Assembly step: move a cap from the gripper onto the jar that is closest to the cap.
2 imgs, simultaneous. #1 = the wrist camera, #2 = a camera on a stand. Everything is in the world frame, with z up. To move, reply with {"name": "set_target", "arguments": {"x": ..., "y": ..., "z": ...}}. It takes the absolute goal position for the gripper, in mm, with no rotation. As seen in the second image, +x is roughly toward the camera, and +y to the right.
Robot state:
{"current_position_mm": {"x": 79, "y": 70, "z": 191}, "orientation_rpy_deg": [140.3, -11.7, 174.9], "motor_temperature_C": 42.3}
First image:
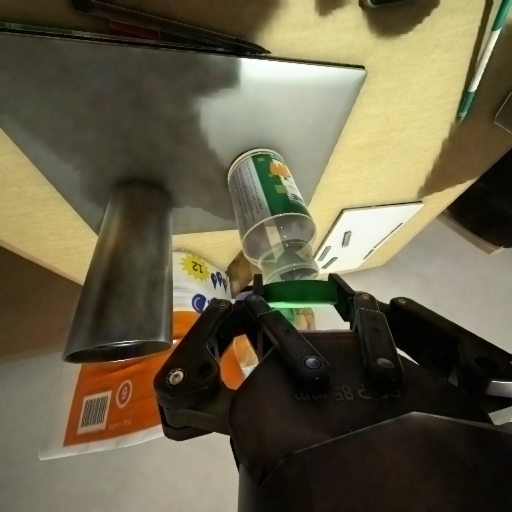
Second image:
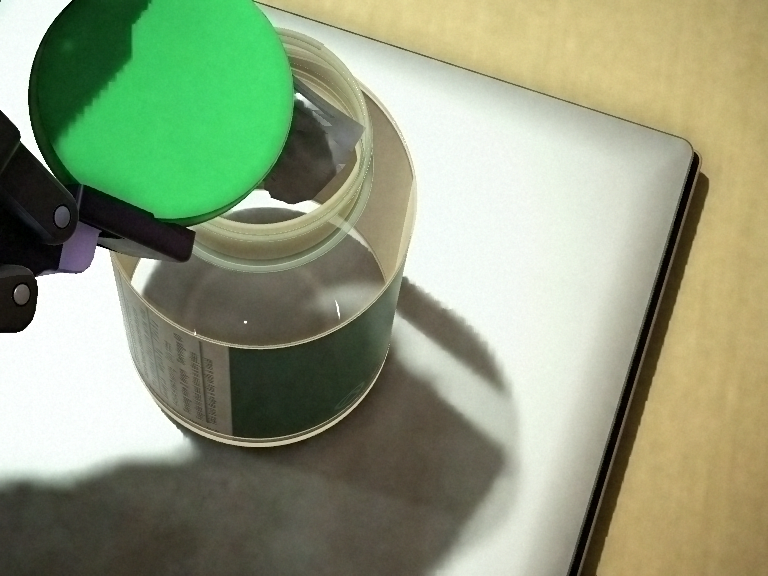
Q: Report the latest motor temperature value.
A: 42.3 C
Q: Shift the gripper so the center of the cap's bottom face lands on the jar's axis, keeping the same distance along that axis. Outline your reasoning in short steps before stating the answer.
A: Now at {"x": 79, "y": 70, "z": 191}
Move by {"x": -2, "y": 23, "z": 0}
x: 79 - 2 = 77
y: 70 + 23 = 93
z: 191 + 0 = 191
Final answer: {"name": "set_target", "arguments": {"x": 77, "y": 93, "z": 191}}
